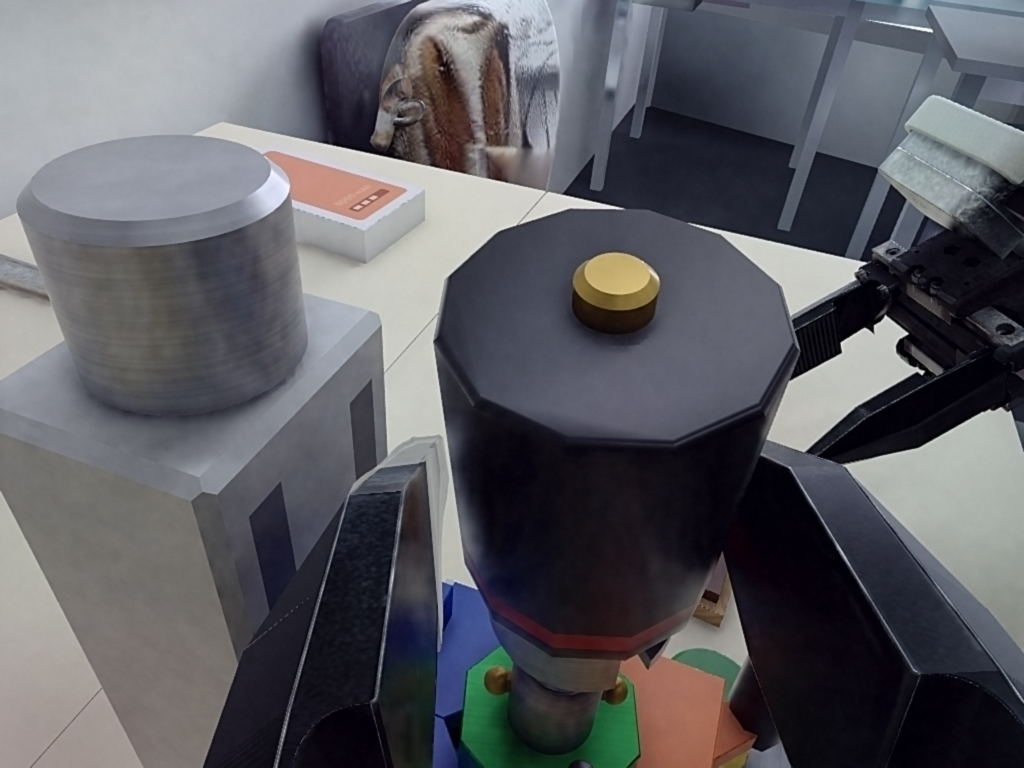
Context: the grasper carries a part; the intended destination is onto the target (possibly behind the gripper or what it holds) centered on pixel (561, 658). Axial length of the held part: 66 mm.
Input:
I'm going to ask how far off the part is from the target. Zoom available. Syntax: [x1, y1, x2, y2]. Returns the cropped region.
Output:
[370, 298, 840, 768]
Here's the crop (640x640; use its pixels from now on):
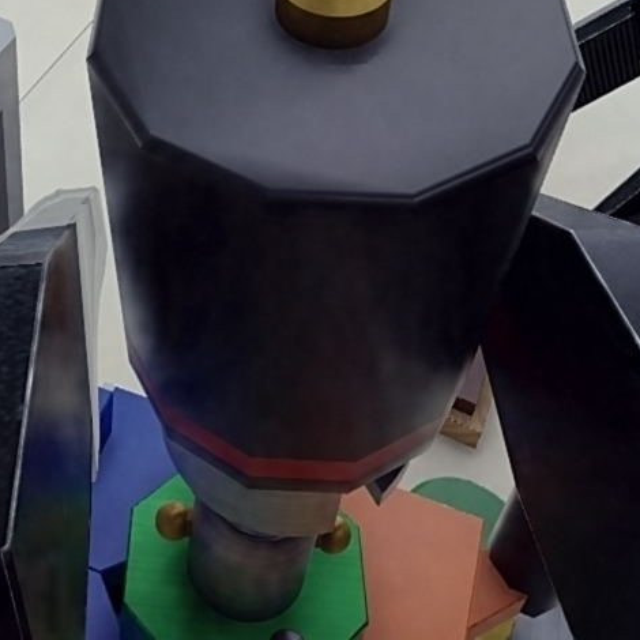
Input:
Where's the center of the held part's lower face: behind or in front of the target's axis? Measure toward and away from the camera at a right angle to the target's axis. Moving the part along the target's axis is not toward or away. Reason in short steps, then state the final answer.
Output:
Leading end at x=287, y=406, target at x=260, y=490
Gap along the axis ≈ 6.6 mm
Pushed straight on, it lands at x=280, y=439
Its miss has a component of 54.5 px away from the viewer
Scale that way ≈ 7.37 px/mm
Offset = 54.5 / 7.37 = 7.4 mm
=> Behind
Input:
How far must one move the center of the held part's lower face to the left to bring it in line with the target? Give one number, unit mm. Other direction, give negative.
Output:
1.0
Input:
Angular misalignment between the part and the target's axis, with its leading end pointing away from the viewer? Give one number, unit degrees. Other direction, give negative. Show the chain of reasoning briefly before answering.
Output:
Leading end at x=287, y=406
50 mm back along its center line: x=318, y=123
If it were straight, that would be at x=362, y=53
The difference has a component of 66.5 px toward the viewer
At about 6.87 px/mm, that's 66.5 / 6.87 = 9.7 mm
Its back end leans asin(9.7 / 50) = 11° that way, so its leading end points away from the viewer
=> 11
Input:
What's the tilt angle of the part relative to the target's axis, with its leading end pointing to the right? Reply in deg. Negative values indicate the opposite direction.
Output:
3
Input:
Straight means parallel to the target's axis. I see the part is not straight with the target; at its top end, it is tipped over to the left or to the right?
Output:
It is tipped to the left.
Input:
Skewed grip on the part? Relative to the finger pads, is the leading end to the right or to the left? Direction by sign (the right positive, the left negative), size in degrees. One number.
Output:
0
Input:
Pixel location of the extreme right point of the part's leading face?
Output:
x=416, y=435
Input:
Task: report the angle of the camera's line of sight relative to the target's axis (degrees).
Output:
32°
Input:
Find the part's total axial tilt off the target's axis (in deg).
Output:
11°
